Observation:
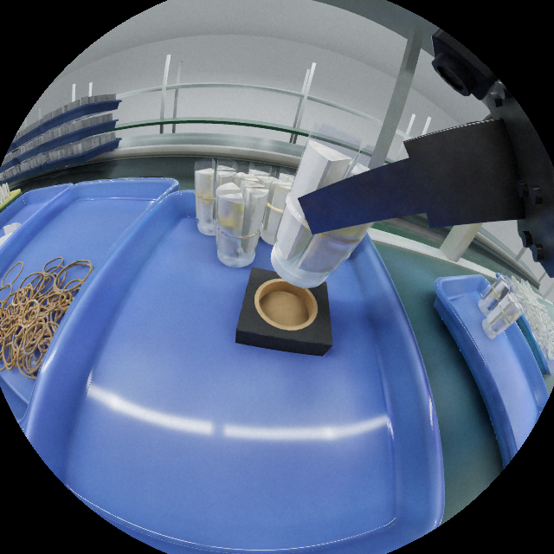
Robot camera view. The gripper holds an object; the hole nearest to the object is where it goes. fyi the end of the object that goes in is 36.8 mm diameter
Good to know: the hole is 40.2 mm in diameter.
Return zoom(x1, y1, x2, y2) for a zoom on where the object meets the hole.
zoom(170, 100, 480, 410)
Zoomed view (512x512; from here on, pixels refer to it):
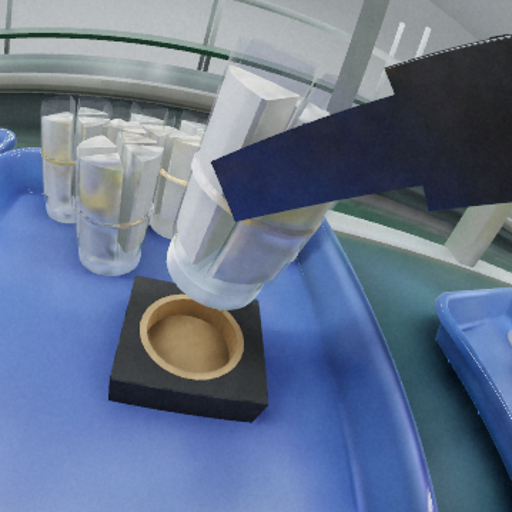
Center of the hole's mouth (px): [193, 333]
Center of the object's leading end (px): [213, 270]
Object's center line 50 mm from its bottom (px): [274, 157]
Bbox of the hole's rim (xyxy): [147, 299, 237, 373]
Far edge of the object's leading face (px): [224, 241]
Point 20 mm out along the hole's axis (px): [204, 301]
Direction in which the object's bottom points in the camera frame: [-0.27, 0.58, 0.77]
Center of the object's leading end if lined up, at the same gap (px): [213, 276]
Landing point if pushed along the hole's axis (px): [193, 326]

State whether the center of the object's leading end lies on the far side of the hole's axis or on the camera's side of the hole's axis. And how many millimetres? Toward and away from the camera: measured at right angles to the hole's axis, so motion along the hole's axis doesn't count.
Far side, 3.6 mm

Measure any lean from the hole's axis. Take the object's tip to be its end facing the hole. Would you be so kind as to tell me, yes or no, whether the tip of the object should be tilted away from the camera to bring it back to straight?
No

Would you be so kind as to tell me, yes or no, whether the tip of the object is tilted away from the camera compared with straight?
Yes
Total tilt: 9°
